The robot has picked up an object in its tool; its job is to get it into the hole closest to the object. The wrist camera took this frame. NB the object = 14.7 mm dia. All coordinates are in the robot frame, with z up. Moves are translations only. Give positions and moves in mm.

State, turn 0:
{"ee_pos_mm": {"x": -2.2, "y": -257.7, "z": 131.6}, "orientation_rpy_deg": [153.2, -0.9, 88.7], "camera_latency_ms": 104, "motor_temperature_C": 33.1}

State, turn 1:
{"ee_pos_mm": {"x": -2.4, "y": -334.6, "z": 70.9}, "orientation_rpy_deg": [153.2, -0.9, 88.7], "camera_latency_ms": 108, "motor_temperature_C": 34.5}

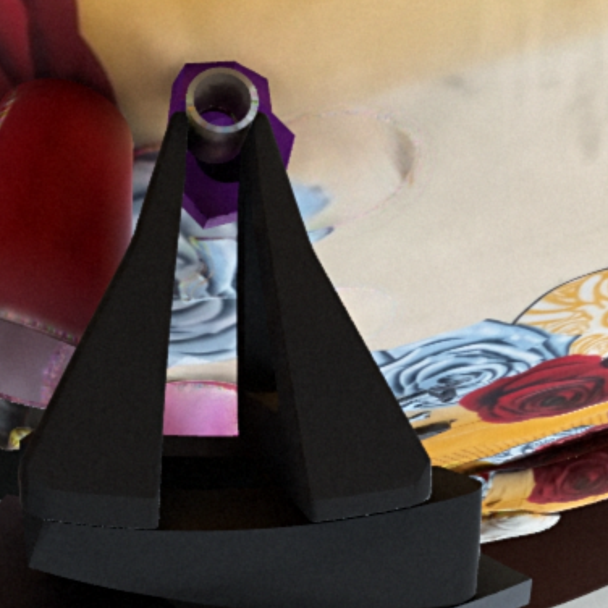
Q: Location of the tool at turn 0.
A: {"x": -2.2, "y": -257.7, "z": 131.6}
